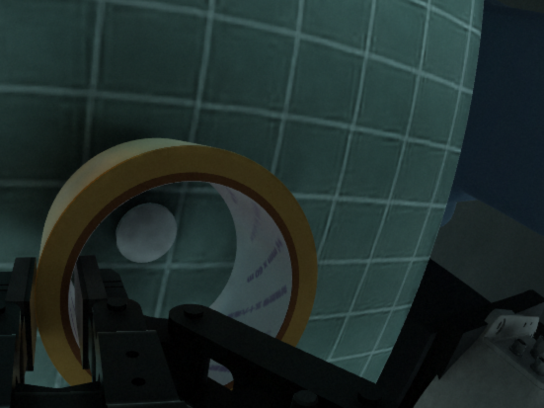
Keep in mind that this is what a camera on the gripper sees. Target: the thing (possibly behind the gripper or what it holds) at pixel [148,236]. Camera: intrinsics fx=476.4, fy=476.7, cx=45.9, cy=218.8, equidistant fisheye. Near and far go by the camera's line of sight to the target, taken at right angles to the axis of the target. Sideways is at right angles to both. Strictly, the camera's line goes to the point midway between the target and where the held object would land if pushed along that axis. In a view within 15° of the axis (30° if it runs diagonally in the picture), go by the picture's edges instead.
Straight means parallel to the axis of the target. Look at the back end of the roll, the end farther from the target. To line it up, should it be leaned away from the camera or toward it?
Away
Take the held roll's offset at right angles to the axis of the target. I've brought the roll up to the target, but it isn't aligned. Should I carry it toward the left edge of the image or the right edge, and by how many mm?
The right edge, 2.2 mm
